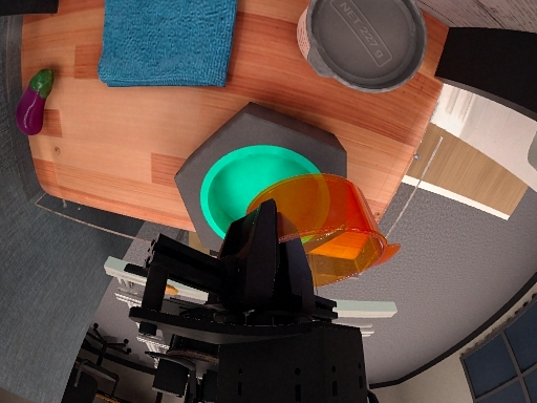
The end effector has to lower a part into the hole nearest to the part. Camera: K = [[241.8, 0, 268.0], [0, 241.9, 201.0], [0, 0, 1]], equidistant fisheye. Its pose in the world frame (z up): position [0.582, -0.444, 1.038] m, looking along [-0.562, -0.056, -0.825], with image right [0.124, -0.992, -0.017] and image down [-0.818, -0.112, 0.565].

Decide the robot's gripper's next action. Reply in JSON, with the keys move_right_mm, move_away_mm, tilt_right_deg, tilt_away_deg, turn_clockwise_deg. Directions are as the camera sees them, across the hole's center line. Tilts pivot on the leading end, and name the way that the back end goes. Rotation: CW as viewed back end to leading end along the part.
{"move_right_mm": -27.3, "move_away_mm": 4.4, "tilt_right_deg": -4, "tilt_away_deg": -19, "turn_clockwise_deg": 0}
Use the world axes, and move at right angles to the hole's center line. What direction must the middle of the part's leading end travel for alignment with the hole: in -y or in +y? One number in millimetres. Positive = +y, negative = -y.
26
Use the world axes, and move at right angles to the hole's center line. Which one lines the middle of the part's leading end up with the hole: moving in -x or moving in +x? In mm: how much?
-x, 10 mm
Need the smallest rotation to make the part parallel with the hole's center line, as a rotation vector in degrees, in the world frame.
[-8, 18, 0]
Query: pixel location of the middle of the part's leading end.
(305, 211)
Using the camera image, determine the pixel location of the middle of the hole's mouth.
(264, 207)
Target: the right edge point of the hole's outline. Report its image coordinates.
(323, 203)
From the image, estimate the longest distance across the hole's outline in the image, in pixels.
115 px
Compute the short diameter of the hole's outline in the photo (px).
94 px
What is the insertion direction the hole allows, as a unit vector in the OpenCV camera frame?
[0.02, -0.56, 0.83]
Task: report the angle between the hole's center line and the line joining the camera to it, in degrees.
36°
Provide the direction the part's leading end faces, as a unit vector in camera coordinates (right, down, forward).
[-0.08, -0.80, 0.59]
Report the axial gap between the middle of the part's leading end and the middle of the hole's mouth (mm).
14 mm
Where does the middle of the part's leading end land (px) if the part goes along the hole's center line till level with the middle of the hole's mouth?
(303, 199)
